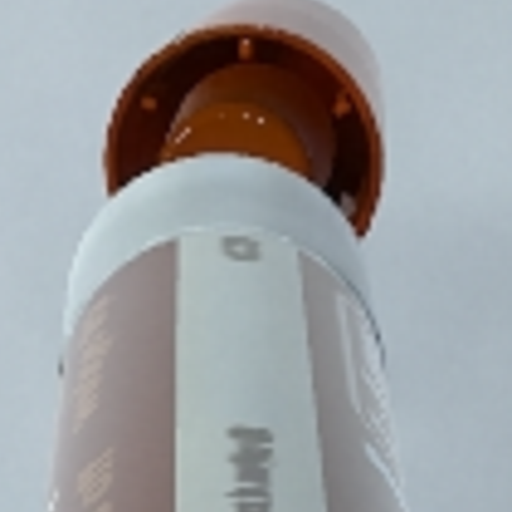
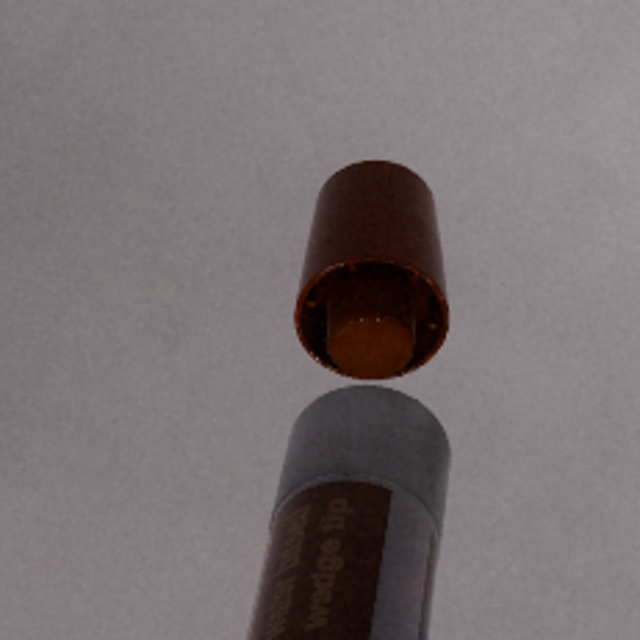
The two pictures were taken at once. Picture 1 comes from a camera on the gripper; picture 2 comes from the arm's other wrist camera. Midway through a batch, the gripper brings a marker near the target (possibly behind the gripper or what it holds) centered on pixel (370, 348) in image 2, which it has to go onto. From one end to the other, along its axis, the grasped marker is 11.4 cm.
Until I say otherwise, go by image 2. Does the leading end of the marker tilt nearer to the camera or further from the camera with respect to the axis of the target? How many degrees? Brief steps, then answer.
If it were straight, the marker would be seen about 41° from end-on
It's seen about 35° from end-on
Its rear end leans 41 - 35 = 6° nearer to the camera, so its leading end points further from the camera
Answer: further, 6°

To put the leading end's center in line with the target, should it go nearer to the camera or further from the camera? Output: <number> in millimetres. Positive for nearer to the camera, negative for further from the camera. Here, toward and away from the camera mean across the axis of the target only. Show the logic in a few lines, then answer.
Image 2: leading end at (369, 451), target at (370, 348)
Image 1: leading end at (219, 303), target at (233, 182)
Let g be the gap along the axis, d the offset away from image 2's camera, and s the offset to the right in image 2
s ≈ 0.2 mm
In image 2 it looks 11.0 mm out along the axis: 0.61 g + 0.79 d = 11.0
In image 1 it looks 2.6 mm across the axis (right is positive): -0.93 d - 0.37 s = 2.6
Solving: g = 21.8 mm, d = -2.9 mm
Answer: -2.9
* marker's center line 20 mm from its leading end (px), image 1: (222, 405)
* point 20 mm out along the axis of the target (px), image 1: (193, 257)
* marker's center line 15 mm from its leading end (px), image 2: (355, 535)
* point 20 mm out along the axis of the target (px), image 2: (367, 462)
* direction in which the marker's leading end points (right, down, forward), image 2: [0.15, -0.60, 0.79]
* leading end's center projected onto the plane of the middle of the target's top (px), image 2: (372, 328)
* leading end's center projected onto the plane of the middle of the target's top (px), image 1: (260, 219)
